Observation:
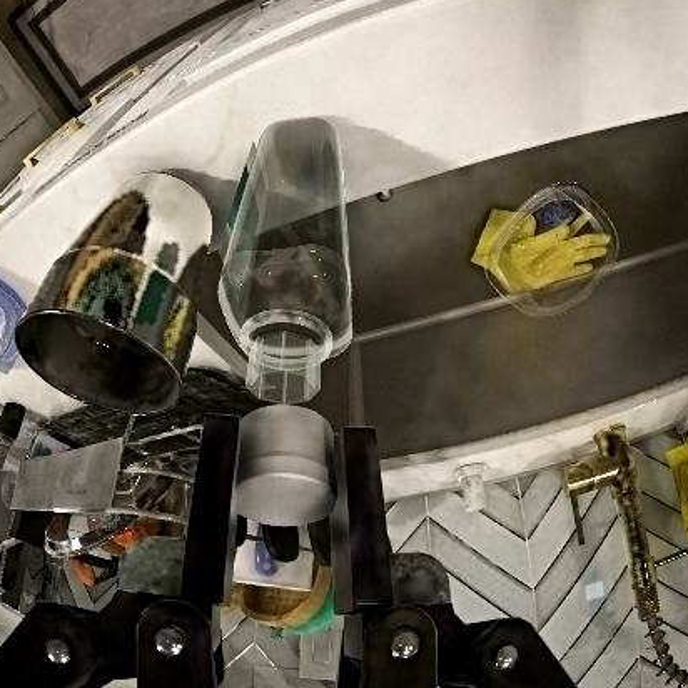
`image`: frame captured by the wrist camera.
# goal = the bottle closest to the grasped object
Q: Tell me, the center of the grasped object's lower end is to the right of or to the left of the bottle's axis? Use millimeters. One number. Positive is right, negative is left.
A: +1.3
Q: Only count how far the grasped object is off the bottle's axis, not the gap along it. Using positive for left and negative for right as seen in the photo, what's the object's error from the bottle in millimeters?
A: -1.3 mm
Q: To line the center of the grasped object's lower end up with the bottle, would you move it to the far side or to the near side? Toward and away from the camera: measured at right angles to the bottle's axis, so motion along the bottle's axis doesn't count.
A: near side
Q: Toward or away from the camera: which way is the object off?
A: Away from the camera
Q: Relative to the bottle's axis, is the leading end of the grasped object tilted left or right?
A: left
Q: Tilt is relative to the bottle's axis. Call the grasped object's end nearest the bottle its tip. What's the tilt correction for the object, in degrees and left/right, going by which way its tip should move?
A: 2° right
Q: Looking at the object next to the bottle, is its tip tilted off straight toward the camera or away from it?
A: Its tip is tilted off away from the camera.
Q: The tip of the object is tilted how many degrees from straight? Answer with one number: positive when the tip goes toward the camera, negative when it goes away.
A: -15°
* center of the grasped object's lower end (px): (284, 435)
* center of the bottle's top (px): (282, 388)
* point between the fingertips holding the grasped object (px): (286, 438)
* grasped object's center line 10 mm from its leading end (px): (283, 470)
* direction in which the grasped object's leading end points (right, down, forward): [-0.03, -0.55, 0.84]
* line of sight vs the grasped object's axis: 52°
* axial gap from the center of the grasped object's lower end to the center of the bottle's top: 10.6 mm
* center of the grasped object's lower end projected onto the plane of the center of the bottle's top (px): (287, 397)
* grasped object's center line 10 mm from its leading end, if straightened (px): (282, 475)
